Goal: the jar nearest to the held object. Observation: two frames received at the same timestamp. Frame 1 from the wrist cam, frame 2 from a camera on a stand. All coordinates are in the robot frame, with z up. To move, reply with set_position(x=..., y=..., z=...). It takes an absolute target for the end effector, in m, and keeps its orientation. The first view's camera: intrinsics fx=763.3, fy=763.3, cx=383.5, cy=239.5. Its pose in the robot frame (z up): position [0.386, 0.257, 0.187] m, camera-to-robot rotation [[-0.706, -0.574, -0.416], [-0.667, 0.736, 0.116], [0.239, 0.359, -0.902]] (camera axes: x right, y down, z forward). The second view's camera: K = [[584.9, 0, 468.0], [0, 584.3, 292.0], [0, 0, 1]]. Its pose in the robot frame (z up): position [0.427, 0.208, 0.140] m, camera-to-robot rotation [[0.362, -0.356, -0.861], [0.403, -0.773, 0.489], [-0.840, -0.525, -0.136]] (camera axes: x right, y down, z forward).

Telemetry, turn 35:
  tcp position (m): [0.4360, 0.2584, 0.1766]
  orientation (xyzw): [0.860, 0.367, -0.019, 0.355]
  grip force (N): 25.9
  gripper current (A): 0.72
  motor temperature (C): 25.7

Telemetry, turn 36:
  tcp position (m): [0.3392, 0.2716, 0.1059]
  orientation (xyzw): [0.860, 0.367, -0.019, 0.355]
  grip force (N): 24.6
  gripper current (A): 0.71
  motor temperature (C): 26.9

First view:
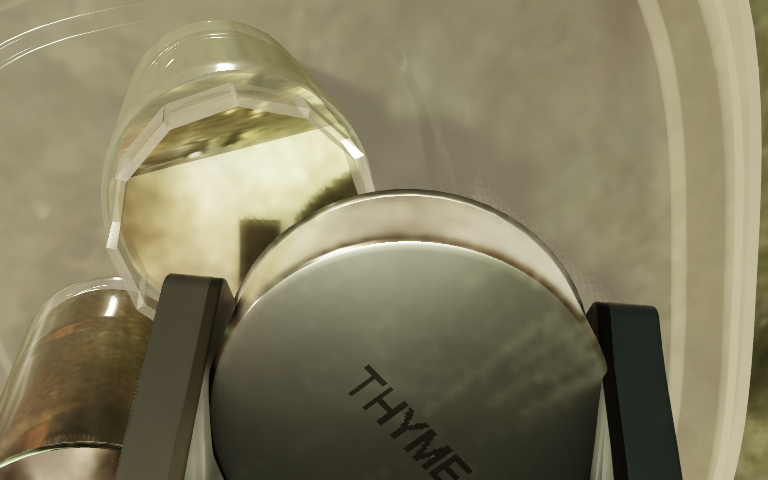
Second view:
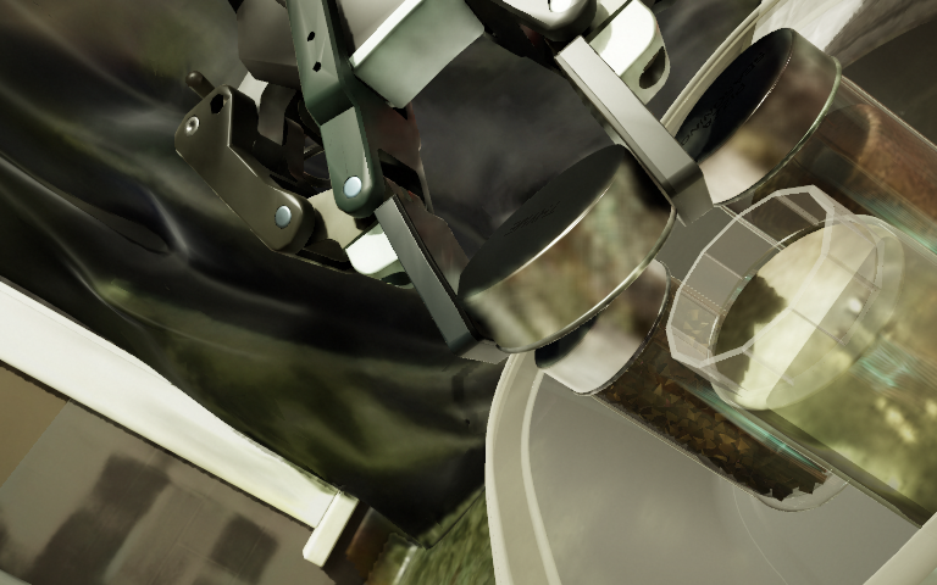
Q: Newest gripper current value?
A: 0.71 A
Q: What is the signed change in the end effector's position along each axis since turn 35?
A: [-0.0968, 0.0132, -0.0707]
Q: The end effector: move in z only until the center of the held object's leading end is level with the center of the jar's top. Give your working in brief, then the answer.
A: Now at [0.3392, 0.2716, 0.1059]
Move by [0.0000, 0.0000, -0.0207]
x: 0.3392 + 0.0000 = 0.3392
y: 0.2716 + 0.0000 = 0.2716
z: 0.1059 - 0.0207 = 0.0852
Final answer: set_position(x=0.3392, y=0.2716, z=0.0852)
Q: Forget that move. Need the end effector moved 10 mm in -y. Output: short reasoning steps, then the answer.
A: Now at [0.3392, 0.2716, 0.1059]
Move by [0.0000, -0.0100, 0.0000]
x: 0.3392 + 0.0000 = 0.3392
y: 0.2716 - 0.0100 = 0.2616
z: 0.1059 + 0.0000 = 0.1059
Final answer: set_position(x=0.3392, y=0.2616, z=0.1059)
